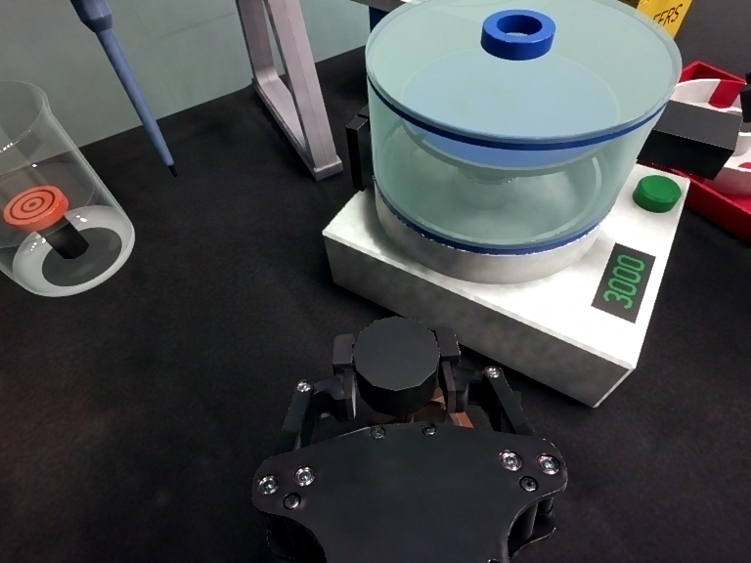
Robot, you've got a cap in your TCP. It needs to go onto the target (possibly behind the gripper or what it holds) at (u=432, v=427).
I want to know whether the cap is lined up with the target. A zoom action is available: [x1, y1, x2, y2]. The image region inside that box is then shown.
[290, 290, 510, 510]
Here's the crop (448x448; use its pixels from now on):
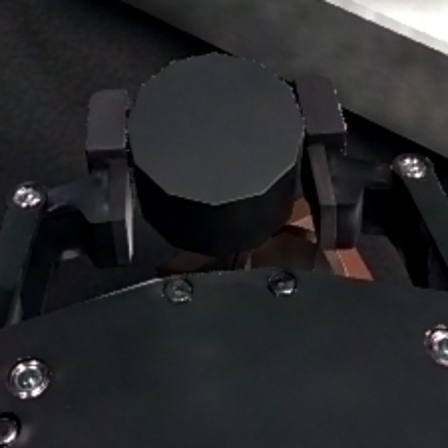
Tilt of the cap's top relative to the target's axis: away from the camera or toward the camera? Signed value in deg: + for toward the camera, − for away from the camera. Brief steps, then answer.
If it were straight, the cap would be seen about 23° from end-on
It's seen about 30° from end-on
Its top leans 30 - 23 = 7° away from the camera, so its bottom points toward the camera
So: -7
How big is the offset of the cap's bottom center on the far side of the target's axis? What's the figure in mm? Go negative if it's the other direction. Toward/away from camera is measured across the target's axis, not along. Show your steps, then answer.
Bottom at (216, 180), target at (288, 279)
Gap along the axis ≈ 12.1 mm
Pushed straight on, it lands at (217, 202)
Its miss has a component of 71.0 px away from the camera
Scale that way ≈ 4.49 px/mm
Offset = 71.0 / 4.49 = 15.8 mm
So: 15.8
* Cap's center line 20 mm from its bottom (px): (214, 128)
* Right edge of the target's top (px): (348, 284)
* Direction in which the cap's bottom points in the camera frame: [0.05, 0.67, 0.74]
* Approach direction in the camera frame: [0.05, 0.59, 0.81]
